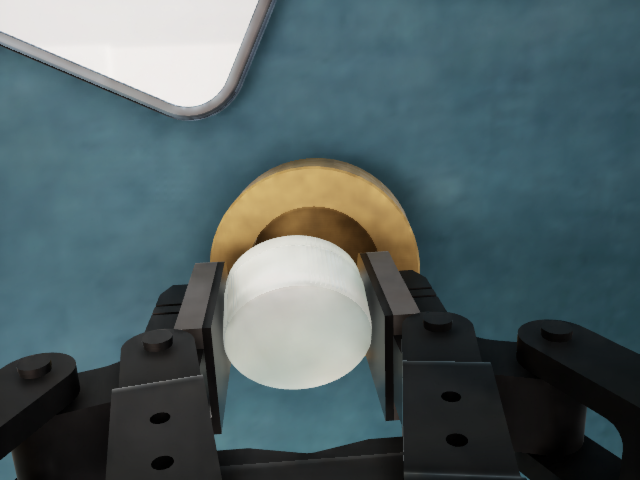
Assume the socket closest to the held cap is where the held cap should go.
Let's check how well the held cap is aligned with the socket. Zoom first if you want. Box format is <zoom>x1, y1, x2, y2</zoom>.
<zoom>170, 120, 450, 400</zoom>
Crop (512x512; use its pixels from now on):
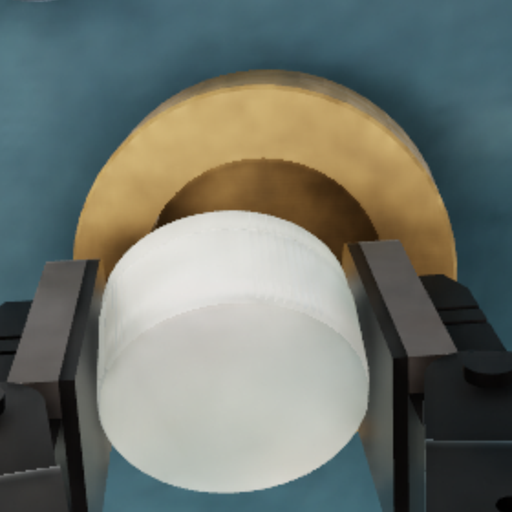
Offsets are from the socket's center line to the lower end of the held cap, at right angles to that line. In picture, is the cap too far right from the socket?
No
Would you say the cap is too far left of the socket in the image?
Yes
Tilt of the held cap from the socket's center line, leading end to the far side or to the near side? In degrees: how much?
21.7 degrees to the near side
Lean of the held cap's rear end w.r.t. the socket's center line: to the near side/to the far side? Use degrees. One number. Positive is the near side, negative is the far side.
-21.7
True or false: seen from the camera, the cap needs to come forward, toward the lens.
True
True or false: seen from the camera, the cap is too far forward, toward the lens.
False
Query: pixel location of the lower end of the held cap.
[226, 308]
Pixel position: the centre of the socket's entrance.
[263, 277]
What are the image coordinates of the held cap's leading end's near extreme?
[255, 210]
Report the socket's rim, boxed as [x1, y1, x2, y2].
[143, 158, 384, 390]
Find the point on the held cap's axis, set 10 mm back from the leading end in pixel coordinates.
[231, 364]
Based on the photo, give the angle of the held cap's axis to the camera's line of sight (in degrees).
41.6
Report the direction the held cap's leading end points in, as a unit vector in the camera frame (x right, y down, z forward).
[-0.09, -0.61, 0.79]
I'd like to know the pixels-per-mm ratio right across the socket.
7.5
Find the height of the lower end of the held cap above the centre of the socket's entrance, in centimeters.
1.31
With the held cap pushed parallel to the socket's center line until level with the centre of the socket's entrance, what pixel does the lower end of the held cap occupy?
[233, 277]
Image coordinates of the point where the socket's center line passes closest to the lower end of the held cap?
[258, 308]
